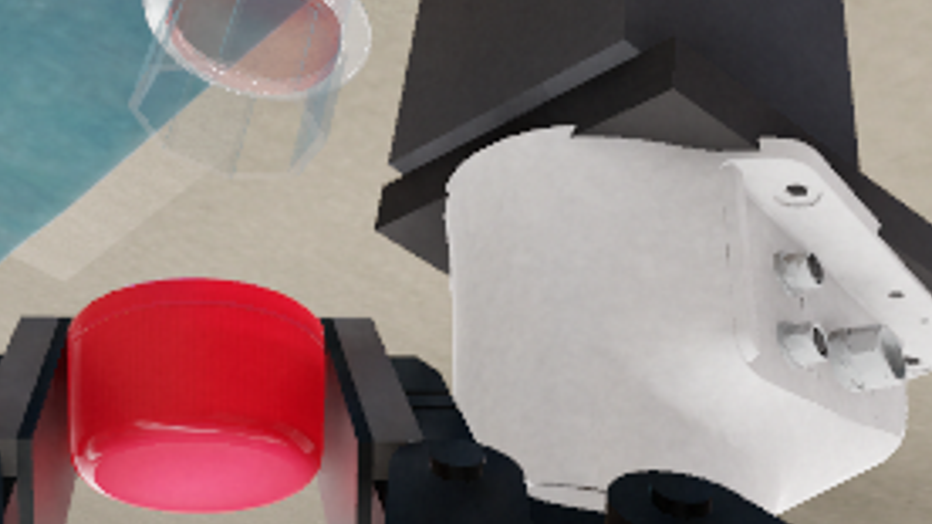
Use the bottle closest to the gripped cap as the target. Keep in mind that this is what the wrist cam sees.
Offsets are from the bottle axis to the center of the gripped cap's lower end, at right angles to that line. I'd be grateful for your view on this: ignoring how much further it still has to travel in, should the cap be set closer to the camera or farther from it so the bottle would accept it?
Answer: closer
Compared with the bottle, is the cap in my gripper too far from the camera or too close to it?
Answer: It's too far from the camera.
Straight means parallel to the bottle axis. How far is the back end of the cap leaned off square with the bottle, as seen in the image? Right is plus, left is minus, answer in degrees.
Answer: 14.6°
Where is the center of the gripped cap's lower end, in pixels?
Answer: (196, 335)
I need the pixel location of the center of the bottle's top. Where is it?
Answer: (225, 123)
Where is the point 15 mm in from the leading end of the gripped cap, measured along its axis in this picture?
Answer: (195, 454)
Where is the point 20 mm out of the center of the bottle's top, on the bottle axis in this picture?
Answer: (185, 256)
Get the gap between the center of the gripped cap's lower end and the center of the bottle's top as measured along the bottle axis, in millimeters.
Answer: 23 mm
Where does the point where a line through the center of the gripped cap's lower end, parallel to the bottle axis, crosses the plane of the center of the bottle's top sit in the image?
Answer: (239, 181)
